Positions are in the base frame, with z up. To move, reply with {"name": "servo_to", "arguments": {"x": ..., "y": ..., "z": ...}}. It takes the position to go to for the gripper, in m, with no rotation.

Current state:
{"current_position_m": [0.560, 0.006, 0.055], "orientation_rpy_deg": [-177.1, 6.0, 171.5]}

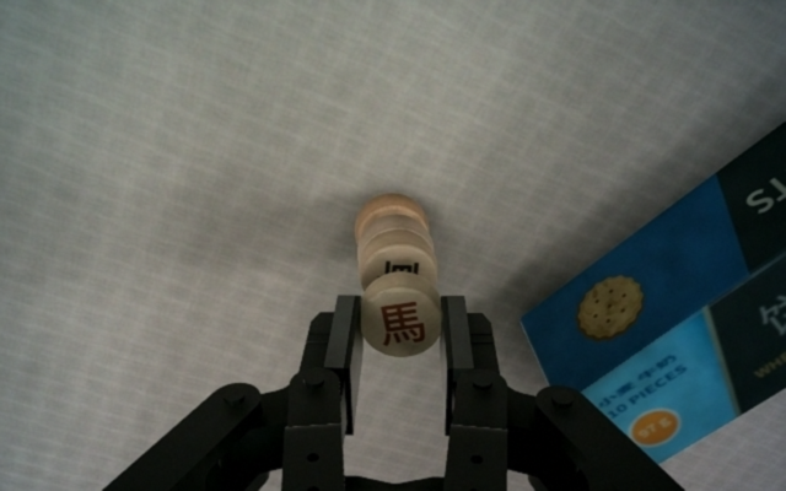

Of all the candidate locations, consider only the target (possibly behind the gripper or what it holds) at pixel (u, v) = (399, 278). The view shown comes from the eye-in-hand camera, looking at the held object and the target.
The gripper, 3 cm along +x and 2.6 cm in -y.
{"name": "servo_to", "arguments": {"x": 0.590, "y": -0.020, "z": 0.055}}
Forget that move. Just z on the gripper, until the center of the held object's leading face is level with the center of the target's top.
{"name": "servo_to", "arguments": {"x": 0.560, "y": 0.006, "z": 0.044}}
